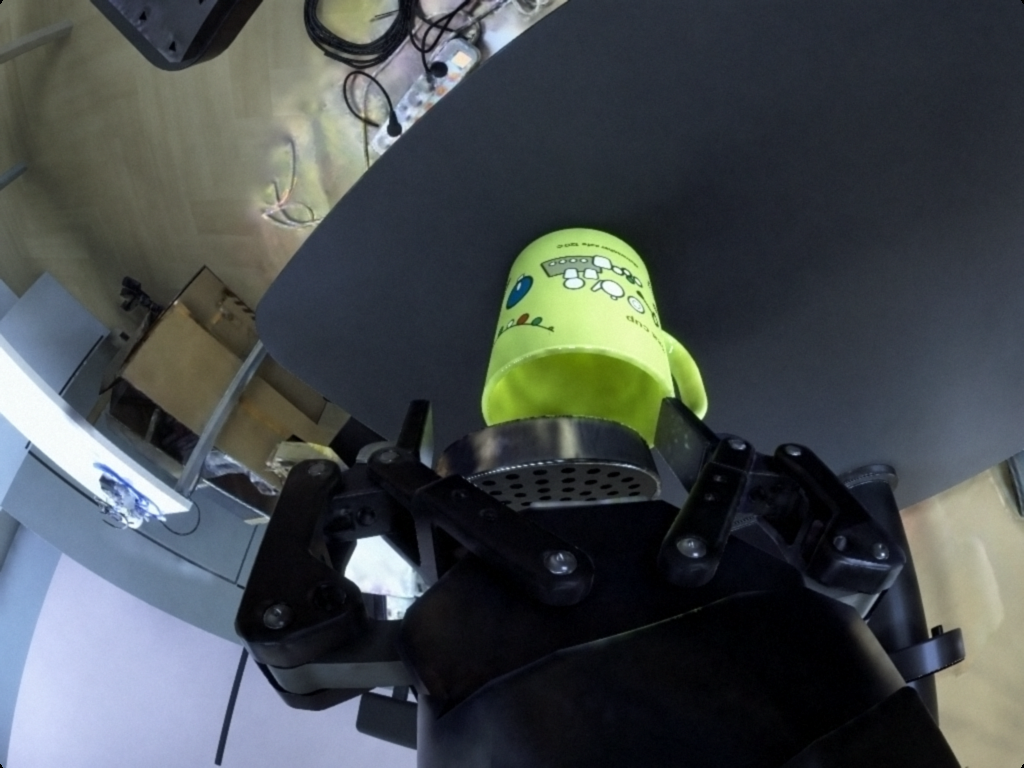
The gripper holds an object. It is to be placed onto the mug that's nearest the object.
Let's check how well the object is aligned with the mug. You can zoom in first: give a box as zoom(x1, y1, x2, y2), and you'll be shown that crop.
zoom(350, 230, 780, 660)
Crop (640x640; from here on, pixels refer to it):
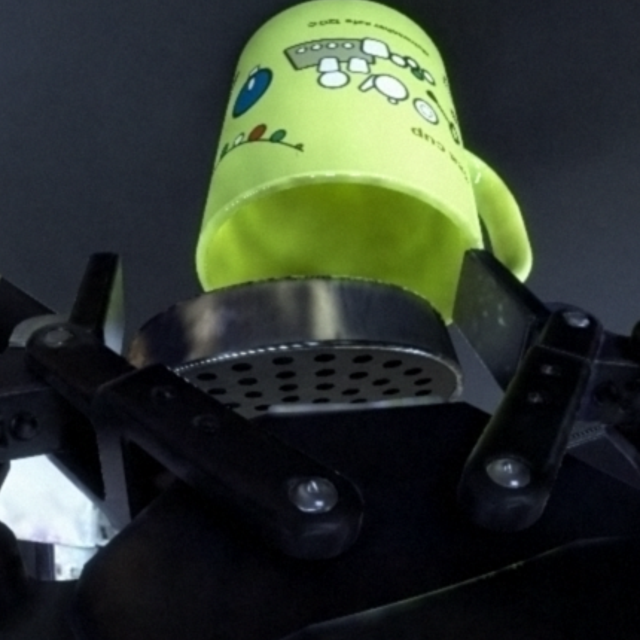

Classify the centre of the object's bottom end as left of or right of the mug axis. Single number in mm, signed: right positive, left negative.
-14

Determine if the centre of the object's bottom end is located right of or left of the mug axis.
left

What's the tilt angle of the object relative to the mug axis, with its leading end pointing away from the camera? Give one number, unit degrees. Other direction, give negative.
-8

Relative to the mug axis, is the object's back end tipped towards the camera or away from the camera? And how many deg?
away, 8°

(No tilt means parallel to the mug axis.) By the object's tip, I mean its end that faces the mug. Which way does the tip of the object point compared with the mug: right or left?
Left

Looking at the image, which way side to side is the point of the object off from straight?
Left

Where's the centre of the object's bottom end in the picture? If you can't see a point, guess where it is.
[287, 352]

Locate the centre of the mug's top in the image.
[341, 280]

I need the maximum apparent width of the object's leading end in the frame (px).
316 px

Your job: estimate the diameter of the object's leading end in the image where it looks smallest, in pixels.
129 px

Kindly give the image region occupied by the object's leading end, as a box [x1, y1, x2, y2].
[128, 271, 443, 404]

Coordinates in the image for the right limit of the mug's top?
[484, 285]

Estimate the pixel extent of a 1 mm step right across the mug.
3.4

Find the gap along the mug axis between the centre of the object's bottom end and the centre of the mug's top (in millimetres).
26 mm

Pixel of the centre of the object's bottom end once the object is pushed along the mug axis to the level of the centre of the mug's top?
[293, 277]
